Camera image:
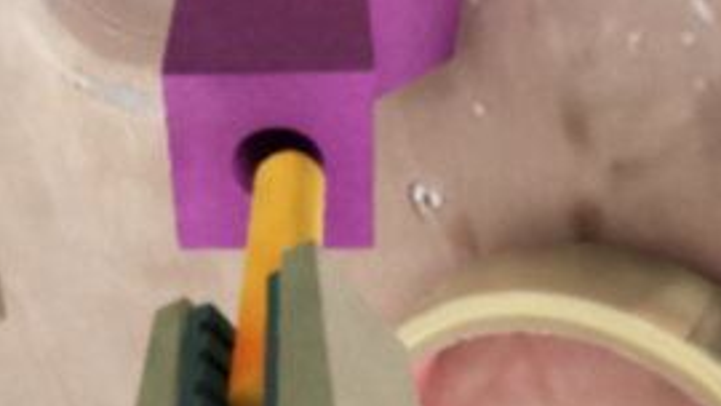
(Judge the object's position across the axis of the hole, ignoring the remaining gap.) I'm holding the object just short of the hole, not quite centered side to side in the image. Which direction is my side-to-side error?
Rightward.
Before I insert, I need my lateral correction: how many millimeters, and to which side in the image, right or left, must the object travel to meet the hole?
2 mm, left
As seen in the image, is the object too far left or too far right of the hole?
Too far right
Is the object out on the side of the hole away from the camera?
No
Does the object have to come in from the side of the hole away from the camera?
No
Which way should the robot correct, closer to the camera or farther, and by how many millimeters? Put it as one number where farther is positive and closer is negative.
+3 mm
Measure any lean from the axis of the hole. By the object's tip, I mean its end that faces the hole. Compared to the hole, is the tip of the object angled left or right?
Right.
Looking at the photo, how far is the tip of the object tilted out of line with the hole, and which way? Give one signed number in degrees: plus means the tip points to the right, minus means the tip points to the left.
2°
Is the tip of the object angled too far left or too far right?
Too far right
